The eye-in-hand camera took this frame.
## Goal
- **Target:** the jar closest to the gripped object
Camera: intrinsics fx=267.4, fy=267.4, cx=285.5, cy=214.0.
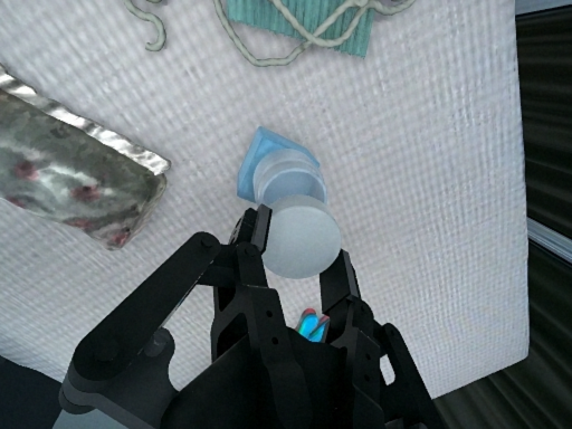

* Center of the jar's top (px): [294, 201]
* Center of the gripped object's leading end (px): [296, 230]
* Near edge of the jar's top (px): [282, 170]
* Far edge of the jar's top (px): [304, 229]
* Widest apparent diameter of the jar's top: 70 px
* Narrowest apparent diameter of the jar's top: 62 px
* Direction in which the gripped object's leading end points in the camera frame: [-0.07, -0.43, 0.90]
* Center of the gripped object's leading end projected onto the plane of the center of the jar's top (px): [293, 223]
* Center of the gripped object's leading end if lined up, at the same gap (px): [296, 208]
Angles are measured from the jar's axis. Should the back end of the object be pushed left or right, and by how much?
Right, 3°
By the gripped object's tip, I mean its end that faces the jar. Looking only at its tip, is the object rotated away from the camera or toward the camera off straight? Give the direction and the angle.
Away from the camera, 3°
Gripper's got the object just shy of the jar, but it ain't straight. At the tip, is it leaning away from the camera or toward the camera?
Away
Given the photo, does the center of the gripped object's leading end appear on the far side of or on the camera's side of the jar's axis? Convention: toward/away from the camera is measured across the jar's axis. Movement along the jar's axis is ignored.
Far side
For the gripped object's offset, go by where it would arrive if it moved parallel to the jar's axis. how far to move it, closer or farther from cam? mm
closer, 15.1 mm
